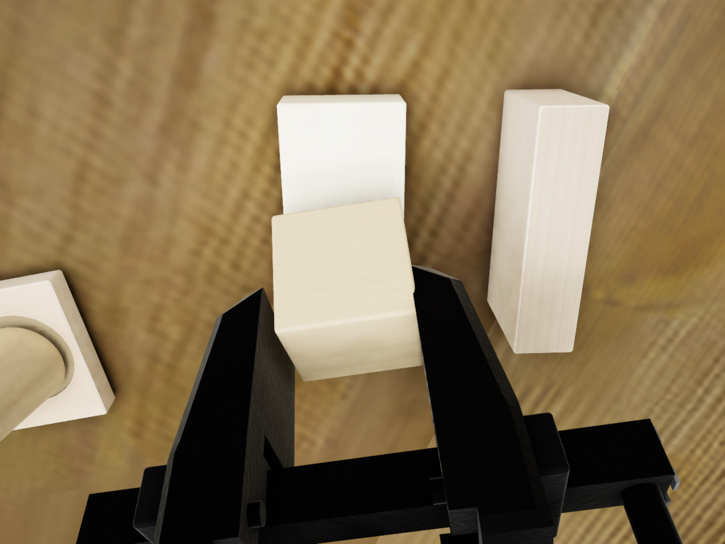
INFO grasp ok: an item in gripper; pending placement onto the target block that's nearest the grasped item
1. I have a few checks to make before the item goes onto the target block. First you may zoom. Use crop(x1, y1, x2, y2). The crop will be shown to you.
crop(160, 0, 530, 370)
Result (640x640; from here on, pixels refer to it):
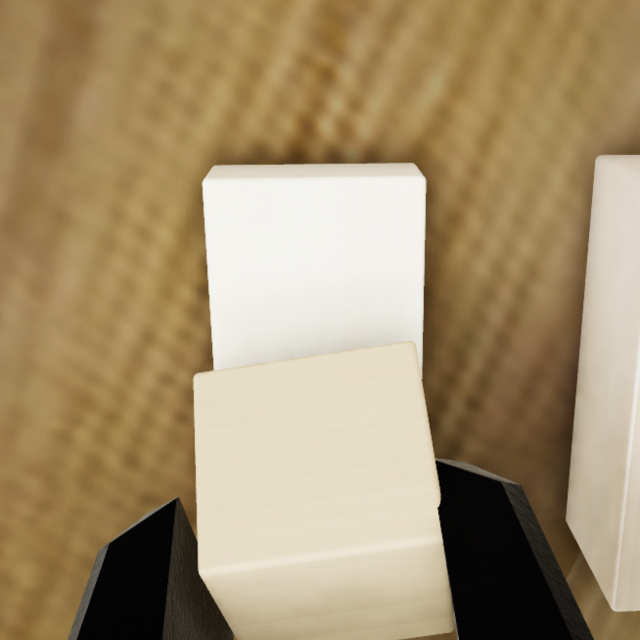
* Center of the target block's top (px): [318, 391]
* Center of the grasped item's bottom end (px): [318, 416]
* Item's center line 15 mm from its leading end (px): [328, 513]
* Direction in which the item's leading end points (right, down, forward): [-0.10, -0.85, 0.51]
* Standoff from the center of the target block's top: 10.4 mm
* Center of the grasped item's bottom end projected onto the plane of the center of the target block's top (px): [318, 391]
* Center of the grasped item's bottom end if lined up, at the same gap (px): [319, 416]
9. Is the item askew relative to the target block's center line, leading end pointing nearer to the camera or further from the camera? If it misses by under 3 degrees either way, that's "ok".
Nearer
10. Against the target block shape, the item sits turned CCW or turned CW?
CCW
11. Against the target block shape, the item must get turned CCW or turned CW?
CW
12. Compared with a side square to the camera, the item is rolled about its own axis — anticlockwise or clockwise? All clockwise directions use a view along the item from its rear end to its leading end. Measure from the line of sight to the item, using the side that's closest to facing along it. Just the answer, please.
Anticlockwise
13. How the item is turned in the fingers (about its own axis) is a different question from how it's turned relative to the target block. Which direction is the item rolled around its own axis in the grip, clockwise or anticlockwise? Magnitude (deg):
1 degree clockwise
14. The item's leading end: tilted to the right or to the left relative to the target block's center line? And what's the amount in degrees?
4 degrees left
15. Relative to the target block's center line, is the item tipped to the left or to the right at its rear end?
Right
